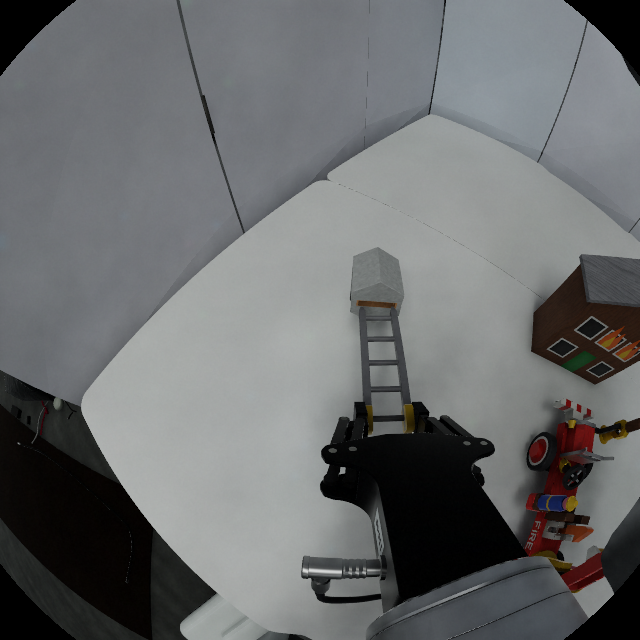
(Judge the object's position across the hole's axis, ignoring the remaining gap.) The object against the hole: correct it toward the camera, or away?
away
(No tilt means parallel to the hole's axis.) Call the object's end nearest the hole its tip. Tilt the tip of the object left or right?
Right
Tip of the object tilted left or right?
Left
